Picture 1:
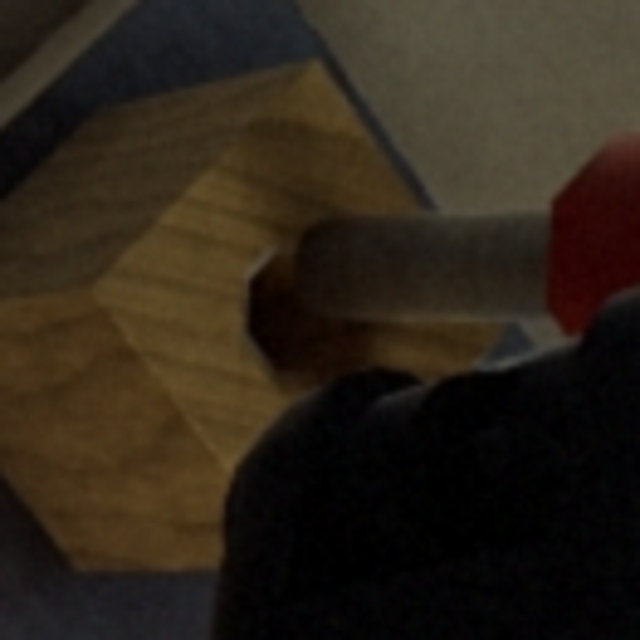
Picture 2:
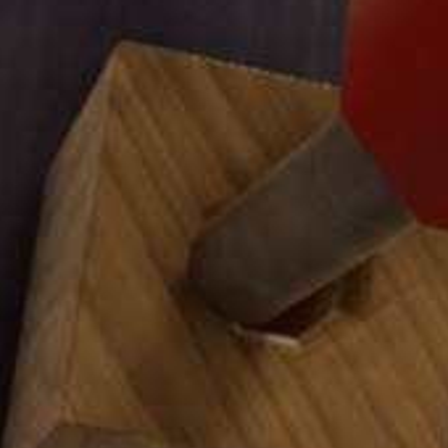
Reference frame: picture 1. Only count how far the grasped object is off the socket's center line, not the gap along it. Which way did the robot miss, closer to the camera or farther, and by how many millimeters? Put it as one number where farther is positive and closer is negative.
+2 mm
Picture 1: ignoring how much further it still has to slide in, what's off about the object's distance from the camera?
it's too far
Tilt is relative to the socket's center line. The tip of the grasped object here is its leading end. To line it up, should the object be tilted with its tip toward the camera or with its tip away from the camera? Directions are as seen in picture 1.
Tilt it 4° with its tip toward the camera.
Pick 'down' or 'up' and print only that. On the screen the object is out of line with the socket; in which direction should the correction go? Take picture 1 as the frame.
down
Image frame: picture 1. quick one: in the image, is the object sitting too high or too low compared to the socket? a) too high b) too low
a
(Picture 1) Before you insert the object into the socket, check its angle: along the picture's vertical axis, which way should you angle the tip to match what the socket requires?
Down
